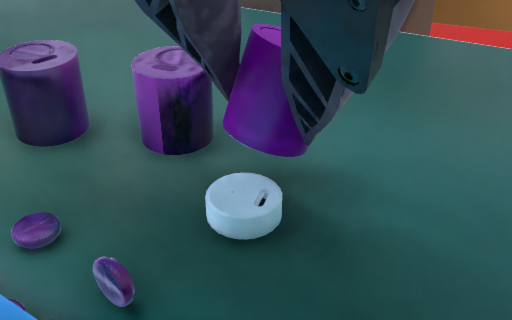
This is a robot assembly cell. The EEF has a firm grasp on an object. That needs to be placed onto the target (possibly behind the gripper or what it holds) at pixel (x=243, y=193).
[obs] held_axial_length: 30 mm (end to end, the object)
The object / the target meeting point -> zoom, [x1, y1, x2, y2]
[160, 60, 350, 250]
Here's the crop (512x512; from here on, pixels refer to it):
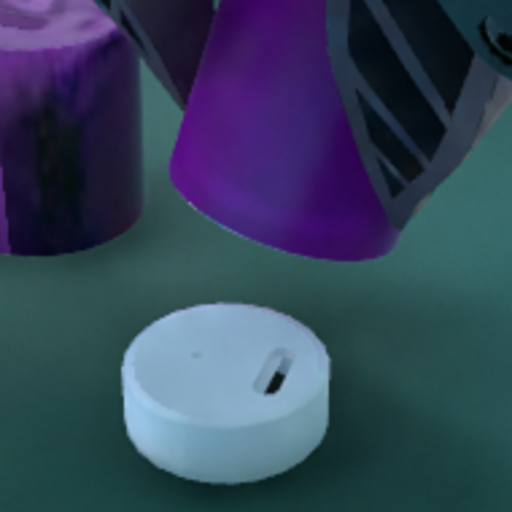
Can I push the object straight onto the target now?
Not yet. Swing the object's top 17 degrees left and 8 degrees closer to the camera, pivoting on its lower end. Shift the object 6.4 mm left and 12.9 mm closer to the camera. Then push it straight on.
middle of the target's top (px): (226, 360)
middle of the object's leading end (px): (283, 202)
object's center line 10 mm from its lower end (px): (311, 122)
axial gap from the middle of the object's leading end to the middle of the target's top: 12.6 mm
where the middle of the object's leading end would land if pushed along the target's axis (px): (282, 294)
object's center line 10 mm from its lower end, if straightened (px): (285, 124)
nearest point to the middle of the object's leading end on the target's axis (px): (225, 265)
